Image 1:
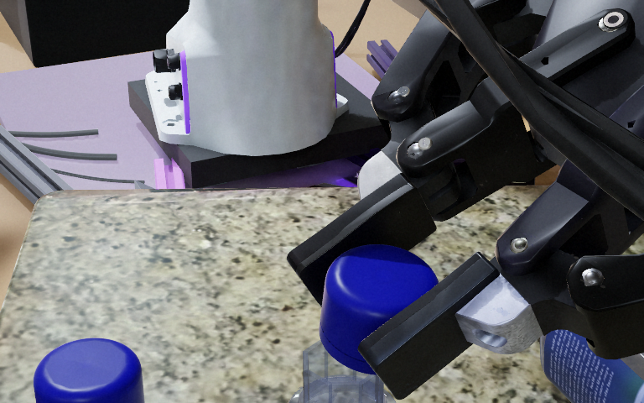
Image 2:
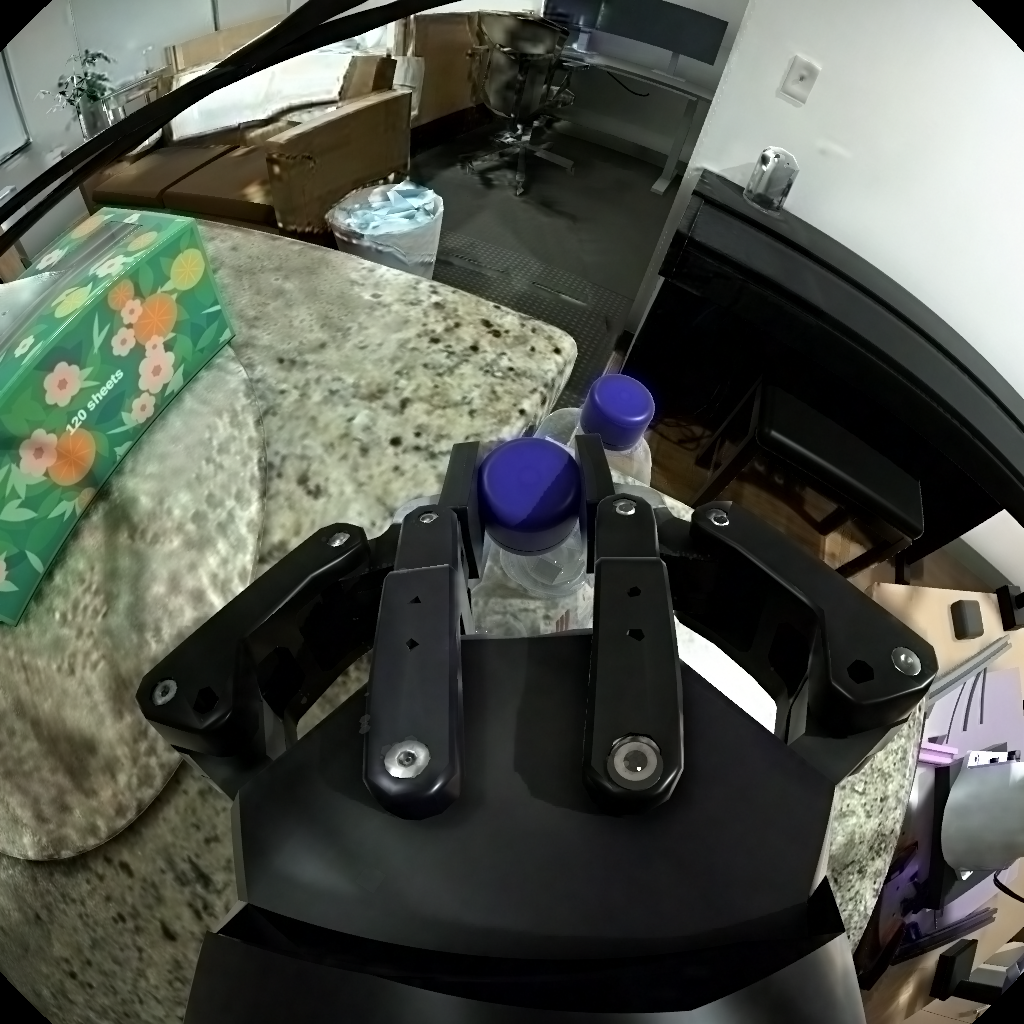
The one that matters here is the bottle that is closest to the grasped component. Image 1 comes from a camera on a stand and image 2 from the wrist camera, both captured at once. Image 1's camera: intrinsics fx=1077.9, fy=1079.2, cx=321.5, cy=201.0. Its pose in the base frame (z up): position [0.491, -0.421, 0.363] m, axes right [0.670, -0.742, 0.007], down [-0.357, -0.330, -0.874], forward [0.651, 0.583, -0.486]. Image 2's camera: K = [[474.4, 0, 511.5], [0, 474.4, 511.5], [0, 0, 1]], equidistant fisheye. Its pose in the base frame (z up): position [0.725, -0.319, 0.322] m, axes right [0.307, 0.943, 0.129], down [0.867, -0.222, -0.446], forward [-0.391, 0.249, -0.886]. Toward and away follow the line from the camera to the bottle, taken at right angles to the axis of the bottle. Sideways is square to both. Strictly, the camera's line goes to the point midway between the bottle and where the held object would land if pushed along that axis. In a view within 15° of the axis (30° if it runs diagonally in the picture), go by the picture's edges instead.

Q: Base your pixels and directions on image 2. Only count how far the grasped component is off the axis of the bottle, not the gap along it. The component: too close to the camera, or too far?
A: Too close
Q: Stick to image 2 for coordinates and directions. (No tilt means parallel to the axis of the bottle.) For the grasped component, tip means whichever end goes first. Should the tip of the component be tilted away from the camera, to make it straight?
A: No
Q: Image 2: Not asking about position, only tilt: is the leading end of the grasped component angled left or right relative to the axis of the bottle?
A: Right
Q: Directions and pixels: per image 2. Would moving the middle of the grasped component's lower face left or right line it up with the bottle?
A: Right
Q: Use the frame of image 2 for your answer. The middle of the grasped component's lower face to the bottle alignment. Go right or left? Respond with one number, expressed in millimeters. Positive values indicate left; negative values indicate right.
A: -13
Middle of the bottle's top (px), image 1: [343, 359]
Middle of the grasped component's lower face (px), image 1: [374, 334]
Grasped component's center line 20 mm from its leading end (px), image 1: [384, 277]
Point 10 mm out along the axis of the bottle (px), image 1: [343, 330]
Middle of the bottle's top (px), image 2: [563, 536]
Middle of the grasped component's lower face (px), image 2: [529, 511]
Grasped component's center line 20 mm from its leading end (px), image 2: [528, 477]
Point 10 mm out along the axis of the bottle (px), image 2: [570, 523]
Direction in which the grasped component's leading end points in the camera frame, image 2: [0.04, 0.45, 0.89]
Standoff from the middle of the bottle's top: 18 mm
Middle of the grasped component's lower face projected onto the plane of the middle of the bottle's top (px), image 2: [521, 535]
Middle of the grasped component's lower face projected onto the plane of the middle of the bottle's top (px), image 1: [372, 388]
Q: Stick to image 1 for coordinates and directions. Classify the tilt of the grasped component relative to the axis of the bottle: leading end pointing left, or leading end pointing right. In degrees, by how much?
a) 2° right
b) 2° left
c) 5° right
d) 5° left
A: d
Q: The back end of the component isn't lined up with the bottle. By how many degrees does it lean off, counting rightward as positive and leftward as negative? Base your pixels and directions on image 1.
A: +5°
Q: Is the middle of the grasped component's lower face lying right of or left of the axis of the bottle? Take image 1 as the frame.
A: Right
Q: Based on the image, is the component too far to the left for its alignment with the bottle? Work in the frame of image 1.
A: No
